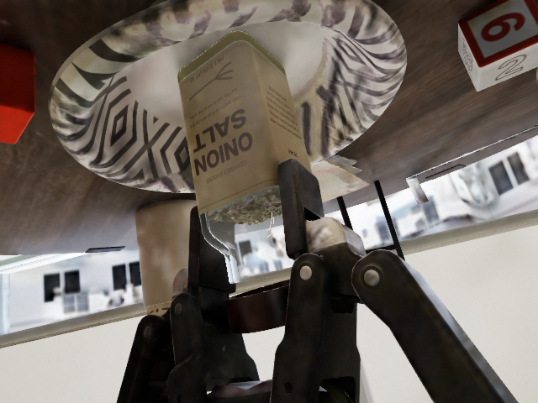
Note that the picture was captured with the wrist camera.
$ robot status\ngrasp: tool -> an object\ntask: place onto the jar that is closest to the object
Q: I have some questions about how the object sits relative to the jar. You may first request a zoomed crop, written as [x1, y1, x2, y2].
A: [200, 210, 370, 380]
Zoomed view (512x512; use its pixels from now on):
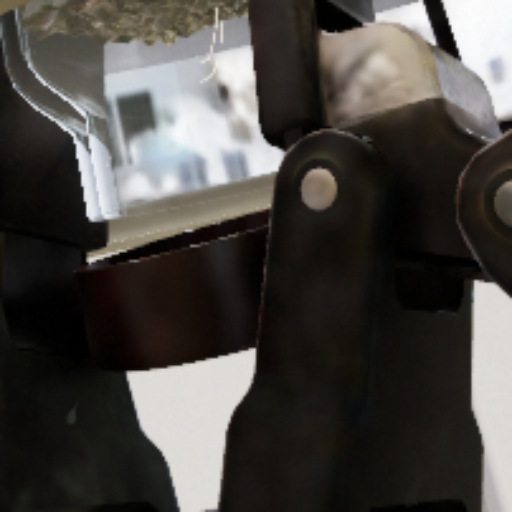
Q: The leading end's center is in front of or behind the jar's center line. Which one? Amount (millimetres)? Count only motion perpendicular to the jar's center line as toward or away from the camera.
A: Can't tell exactly from this view: somewhere between 7.0 mm in front and 21.0 mm behind. I'd look again from closer, or from another side.
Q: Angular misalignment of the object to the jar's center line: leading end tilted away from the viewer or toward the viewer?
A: Toward
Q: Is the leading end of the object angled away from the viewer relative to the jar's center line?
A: No
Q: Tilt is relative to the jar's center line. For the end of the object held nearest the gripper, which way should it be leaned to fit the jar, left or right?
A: left
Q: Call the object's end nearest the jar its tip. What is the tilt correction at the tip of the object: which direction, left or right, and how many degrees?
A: Right, 3°
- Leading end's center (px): [233, 225]
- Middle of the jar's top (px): [227, 191]
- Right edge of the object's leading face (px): [389, 182]
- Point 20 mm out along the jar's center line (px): [259, 342]
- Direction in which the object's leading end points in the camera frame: [-0.26, -0.94, 0.20]
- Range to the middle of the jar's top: 13.5 cm
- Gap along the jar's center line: 4.7 mm
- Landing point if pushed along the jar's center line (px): [226, 190]
